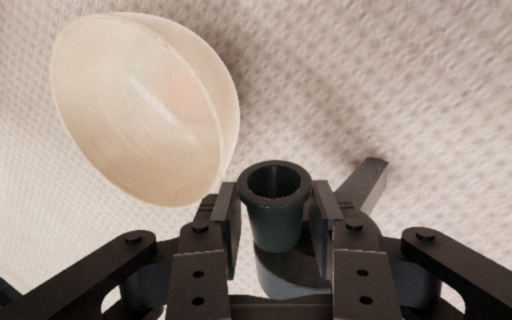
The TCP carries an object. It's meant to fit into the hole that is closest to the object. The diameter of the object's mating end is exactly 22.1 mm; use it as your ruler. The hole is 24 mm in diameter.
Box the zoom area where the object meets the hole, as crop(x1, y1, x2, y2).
crop(180, 90, 410, 320)
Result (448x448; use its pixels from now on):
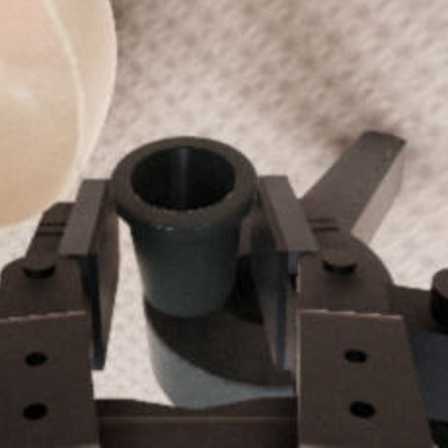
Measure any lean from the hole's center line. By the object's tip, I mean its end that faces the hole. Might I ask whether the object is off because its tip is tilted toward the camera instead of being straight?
No
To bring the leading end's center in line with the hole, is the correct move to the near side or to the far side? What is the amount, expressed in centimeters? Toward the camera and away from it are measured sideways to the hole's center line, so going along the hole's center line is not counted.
far side, 0.5 cm
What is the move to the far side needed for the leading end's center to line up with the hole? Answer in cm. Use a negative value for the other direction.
+0.5
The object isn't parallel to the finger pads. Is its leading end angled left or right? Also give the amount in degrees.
right, 1 degree
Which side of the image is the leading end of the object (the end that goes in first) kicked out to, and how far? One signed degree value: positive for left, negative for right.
2°
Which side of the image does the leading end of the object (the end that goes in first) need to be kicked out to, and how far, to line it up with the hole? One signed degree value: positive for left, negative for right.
-2°
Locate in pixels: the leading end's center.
(187, 285)
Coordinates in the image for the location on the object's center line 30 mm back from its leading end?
(183, 178)
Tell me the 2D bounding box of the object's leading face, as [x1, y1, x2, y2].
[142, 253, 233, 320]
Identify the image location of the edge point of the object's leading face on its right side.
(233, 285)
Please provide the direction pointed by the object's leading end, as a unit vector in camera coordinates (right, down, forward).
[0.06, 0.82, 0.56]
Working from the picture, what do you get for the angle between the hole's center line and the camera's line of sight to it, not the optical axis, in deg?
46 degrees
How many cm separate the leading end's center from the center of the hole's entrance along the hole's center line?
0.6 cm
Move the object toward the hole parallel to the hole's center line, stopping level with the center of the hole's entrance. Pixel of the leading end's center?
(189, 303)
